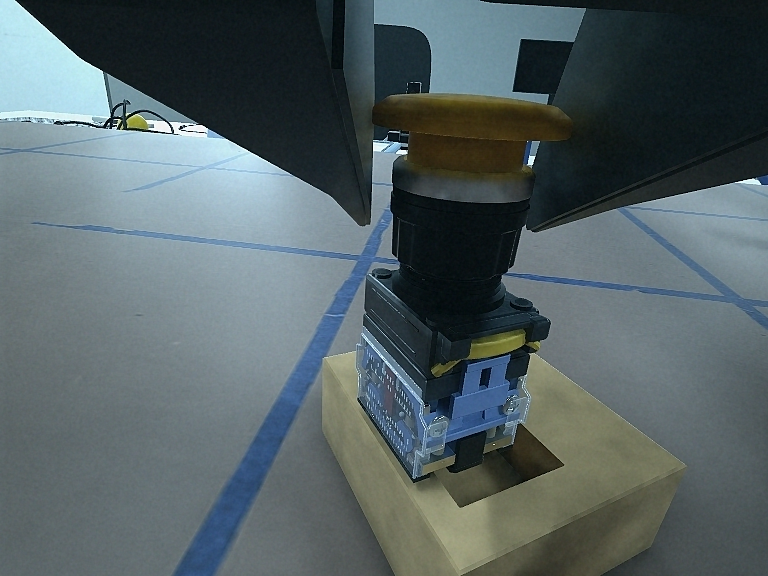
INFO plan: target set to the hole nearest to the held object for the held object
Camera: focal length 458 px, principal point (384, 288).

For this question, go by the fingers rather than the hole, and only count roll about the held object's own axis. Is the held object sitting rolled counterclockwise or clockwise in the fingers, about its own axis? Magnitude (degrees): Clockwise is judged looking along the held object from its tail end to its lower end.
25 deg counterclockwise
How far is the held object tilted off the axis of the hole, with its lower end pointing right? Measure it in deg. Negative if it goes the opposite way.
0
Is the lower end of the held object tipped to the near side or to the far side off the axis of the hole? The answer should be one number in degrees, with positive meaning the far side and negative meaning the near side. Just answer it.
-1
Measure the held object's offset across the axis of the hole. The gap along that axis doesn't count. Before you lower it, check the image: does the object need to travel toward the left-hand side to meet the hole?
No
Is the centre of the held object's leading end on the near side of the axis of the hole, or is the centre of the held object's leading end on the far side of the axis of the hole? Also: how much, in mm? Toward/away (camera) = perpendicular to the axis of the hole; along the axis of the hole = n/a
2.8 mm to the near side
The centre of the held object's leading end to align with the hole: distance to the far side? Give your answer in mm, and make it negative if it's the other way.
2.8
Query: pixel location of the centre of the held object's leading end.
(430, 423)
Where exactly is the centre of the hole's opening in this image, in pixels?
(466, 430)
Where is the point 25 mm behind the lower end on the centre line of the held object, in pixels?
(440, 340)
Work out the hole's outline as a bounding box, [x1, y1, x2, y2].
[382, 377, 565, 508]
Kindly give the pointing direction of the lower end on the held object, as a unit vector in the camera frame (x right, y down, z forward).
[-0.06, 0.91, 0.40]
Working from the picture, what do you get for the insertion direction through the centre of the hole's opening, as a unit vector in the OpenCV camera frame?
[-0.06, 0.91, 0.42]
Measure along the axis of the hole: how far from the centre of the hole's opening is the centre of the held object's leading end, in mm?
2.3 mm
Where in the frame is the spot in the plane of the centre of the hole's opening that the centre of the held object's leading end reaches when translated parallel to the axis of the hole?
(429, 430)
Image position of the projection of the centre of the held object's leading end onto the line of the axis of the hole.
(468, 424)
